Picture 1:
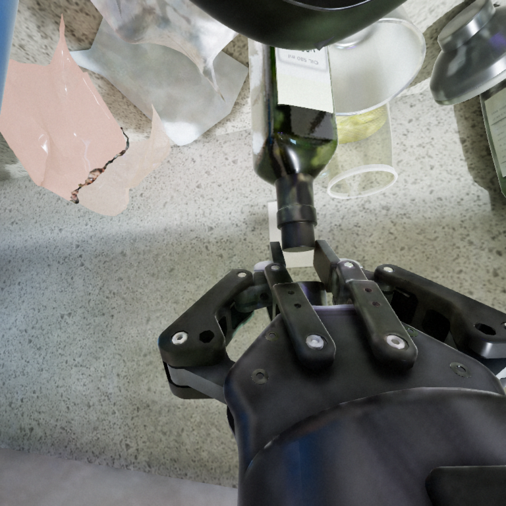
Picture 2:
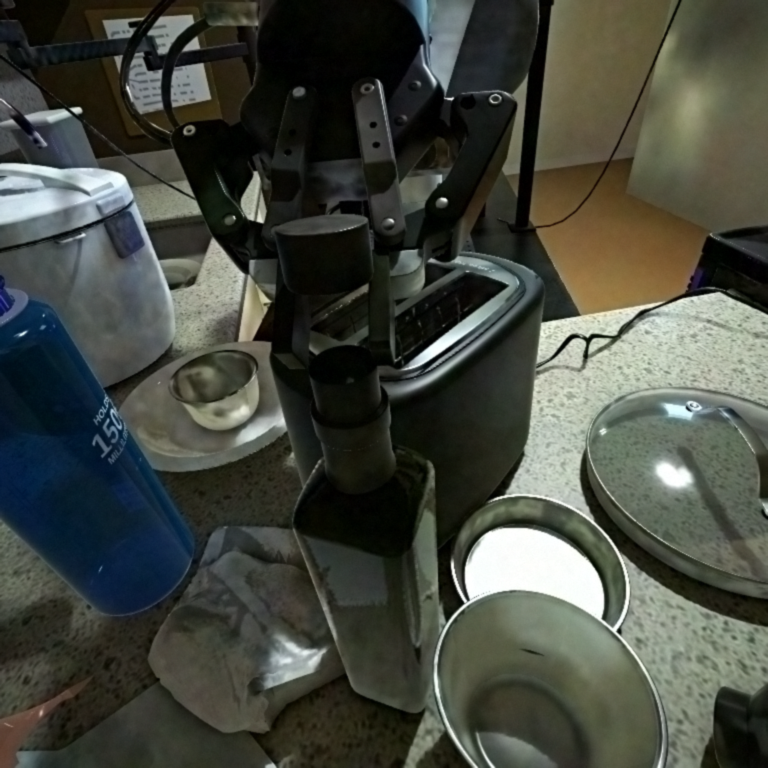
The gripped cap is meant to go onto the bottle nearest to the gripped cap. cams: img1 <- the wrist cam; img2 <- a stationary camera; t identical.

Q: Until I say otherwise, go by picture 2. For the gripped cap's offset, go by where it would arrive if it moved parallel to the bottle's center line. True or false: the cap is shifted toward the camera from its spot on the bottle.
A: False
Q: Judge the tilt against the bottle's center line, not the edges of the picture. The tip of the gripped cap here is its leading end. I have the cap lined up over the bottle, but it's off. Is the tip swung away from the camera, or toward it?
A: Toward the camera.
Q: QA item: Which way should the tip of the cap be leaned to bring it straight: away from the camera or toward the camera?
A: The tip should be leaned 7.4° away from the camera.
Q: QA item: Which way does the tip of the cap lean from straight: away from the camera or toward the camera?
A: The tip leans 7.4° toward the camera.
